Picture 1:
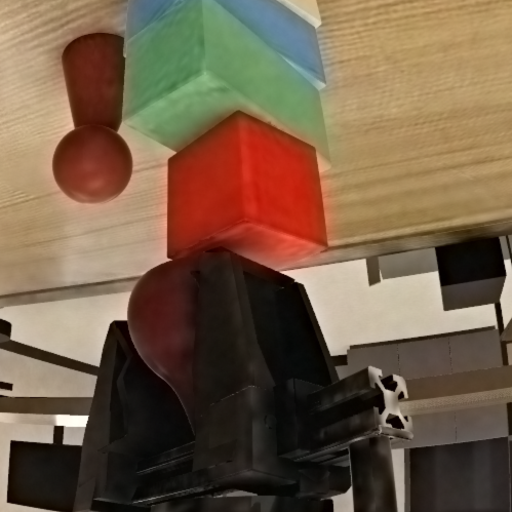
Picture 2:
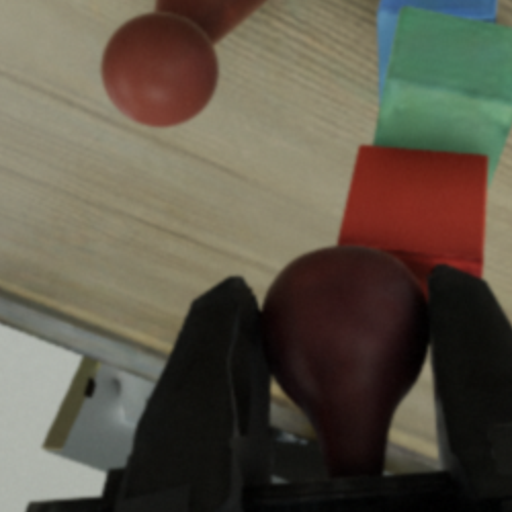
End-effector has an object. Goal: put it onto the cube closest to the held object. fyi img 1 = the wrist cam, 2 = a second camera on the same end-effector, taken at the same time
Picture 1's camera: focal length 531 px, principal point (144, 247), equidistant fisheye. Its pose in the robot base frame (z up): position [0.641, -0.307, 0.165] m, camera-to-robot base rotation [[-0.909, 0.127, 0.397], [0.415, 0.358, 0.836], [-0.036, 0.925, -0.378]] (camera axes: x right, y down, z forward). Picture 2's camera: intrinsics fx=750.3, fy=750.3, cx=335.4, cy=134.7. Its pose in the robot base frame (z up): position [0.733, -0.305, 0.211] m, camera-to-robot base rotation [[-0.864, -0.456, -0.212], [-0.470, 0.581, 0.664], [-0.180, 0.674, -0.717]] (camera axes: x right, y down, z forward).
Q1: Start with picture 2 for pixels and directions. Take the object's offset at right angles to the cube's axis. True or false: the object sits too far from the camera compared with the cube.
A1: False

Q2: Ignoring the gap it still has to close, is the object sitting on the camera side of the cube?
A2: Yes

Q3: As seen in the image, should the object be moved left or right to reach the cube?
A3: Right

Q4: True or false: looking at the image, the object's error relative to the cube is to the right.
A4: False

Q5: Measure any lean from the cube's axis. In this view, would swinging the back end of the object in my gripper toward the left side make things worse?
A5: No

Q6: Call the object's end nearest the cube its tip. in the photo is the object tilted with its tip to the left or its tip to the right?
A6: left

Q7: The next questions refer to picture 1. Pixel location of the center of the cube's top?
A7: (248, 254)

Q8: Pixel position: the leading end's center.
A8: (189, 284)

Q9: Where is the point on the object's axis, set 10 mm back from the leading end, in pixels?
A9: (195, 319)

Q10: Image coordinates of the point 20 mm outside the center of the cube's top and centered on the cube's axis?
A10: (250, 333)

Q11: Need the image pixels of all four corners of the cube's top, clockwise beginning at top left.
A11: (165, 258), (243, 218), (332, 250), (252, 281)

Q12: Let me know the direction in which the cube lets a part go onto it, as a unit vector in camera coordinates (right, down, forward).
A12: [0.04, -0.92, 0.38]

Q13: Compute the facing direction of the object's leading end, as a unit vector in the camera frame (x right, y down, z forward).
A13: [-0.11, -0.84, 0.53]

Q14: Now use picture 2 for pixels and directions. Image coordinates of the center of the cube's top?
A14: (410, 294)

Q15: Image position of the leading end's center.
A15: (342, 287)

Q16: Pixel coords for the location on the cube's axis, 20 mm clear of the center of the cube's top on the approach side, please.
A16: (398, 380)

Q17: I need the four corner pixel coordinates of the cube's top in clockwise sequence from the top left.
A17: (335, 243), (484, 257), (478, 341), (346, 327)

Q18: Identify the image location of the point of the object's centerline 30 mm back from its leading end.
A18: (352, 432)

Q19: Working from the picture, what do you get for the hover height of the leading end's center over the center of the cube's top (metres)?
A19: 0.0061 m

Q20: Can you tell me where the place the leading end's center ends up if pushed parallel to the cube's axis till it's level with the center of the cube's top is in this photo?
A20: (347, 263)

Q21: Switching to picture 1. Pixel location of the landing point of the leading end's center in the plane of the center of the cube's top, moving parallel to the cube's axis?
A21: (189, 261)
